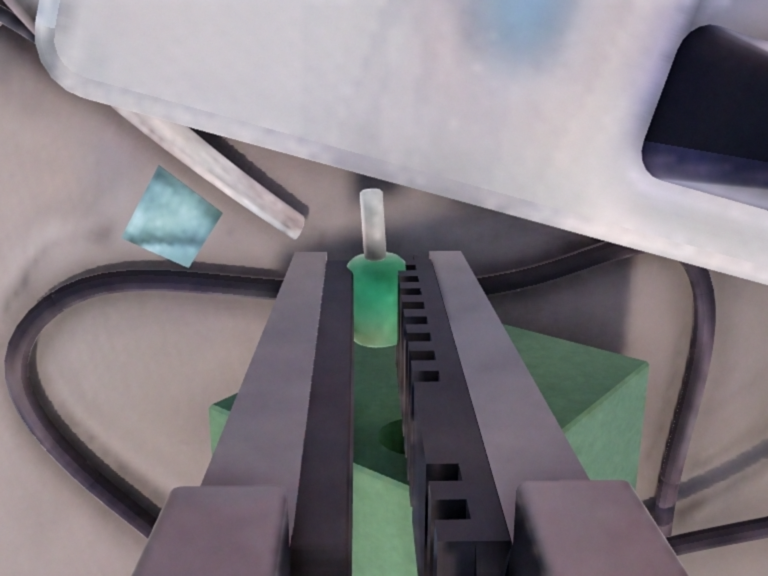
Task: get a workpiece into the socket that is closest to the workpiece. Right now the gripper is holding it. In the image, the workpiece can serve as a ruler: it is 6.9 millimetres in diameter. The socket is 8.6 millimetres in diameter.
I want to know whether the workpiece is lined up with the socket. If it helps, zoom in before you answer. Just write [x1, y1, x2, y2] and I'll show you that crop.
[150, 90, 580, 520]
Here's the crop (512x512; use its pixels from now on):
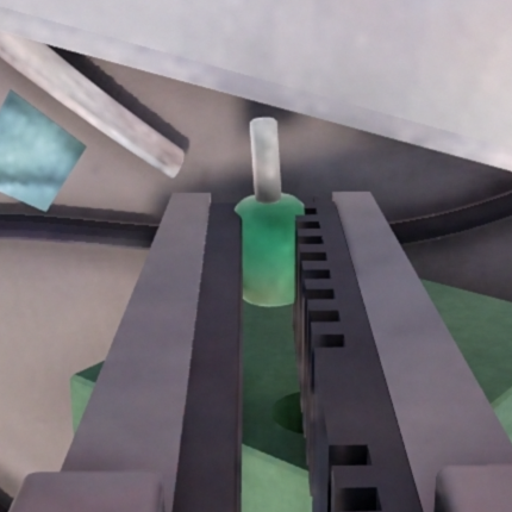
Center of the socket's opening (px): (317, 412)
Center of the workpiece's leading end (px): (274, 294)
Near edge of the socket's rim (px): (318, 435)
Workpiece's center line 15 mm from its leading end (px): (264, 137)
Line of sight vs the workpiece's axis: 68°
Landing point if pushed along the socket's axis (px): (274, 390)
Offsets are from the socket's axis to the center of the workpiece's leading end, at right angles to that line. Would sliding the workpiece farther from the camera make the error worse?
Yes
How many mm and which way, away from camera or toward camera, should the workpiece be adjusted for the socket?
4 mm toward the camera.
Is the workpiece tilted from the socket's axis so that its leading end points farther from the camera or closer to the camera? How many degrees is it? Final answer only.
0°
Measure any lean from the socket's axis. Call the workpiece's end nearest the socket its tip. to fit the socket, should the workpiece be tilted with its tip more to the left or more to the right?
left
